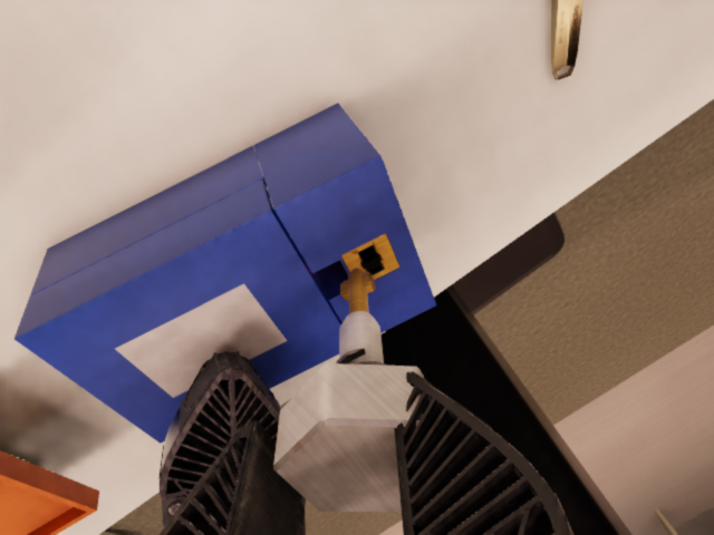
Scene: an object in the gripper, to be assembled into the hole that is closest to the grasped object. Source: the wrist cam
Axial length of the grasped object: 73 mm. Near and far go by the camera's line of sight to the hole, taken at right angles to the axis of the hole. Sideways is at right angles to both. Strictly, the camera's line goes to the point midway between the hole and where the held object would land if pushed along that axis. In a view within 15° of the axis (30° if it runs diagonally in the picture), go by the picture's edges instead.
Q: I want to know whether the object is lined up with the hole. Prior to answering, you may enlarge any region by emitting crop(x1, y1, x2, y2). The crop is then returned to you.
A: crop(280, 200, 450, 370)
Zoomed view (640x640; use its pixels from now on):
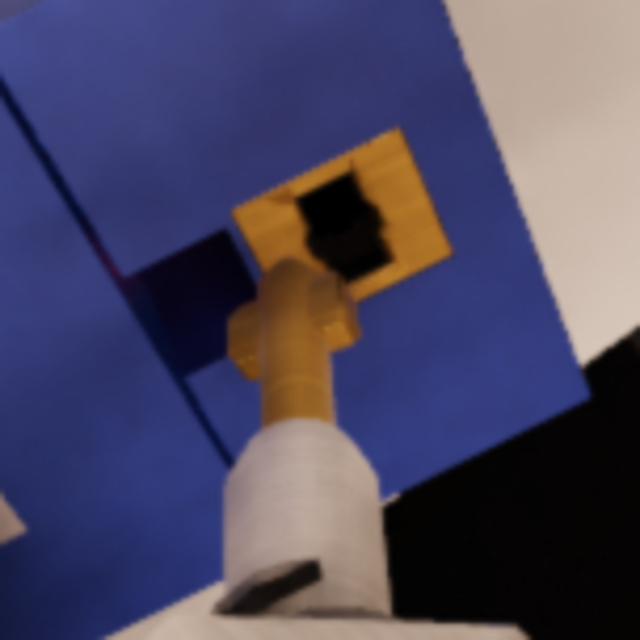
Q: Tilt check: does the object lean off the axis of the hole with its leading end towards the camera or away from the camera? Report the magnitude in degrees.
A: away, 6 degrees
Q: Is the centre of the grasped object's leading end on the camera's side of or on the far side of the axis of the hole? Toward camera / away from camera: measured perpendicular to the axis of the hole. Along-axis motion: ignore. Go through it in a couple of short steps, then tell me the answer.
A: Leading end at (290, 268), hole at (345, 233)
Gap along the axis ≈ 9.7 mm
Pushed straight in, it lands at (260, 208)
Its miss has a component of 61.8 px towards the camera
Scale that way ≈ 7.97 px/mm
Offset = 61.8 / 7.97 = 7.8 mm
So: camera's side
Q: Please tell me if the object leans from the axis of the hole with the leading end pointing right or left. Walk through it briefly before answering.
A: Leading end at (290, 268)
30 mm back along its center line: (301, 502)
If it were straight, that would be at (401, 494)
The difference has a component of 91.2 px left
At about 12.91 px/mm, that's 91.2 / 12.91 = 7.1 mm
Its rear end leans asin(7.1 / 30) = 14° that way, so its leading end points right
So: right
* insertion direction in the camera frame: [-0.29, -0.58, 0.76]
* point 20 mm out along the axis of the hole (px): (416, 362)
